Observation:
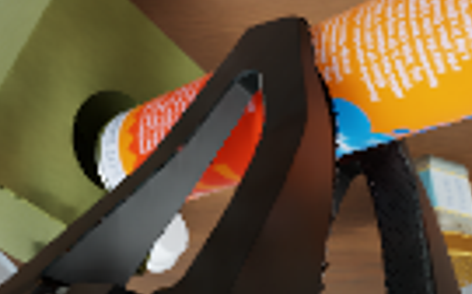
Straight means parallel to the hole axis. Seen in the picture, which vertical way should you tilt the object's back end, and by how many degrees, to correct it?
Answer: Down, 7°
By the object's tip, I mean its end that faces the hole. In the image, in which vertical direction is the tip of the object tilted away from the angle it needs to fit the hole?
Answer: Down
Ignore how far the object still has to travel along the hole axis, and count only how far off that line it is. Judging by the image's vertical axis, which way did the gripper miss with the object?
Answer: Down
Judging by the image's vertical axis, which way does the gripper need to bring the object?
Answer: Up
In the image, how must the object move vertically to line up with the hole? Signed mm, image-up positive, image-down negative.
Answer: +6.9 mm
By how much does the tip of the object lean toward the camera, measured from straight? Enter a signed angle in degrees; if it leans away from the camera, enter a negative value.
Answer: 2°
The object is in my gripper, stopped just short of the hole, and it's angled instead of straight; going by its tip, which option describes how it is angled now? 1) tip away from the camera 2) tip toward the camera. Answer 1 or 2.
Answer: 2
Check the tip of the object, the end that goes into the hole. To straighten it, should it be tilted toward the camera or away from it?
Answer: Away from it
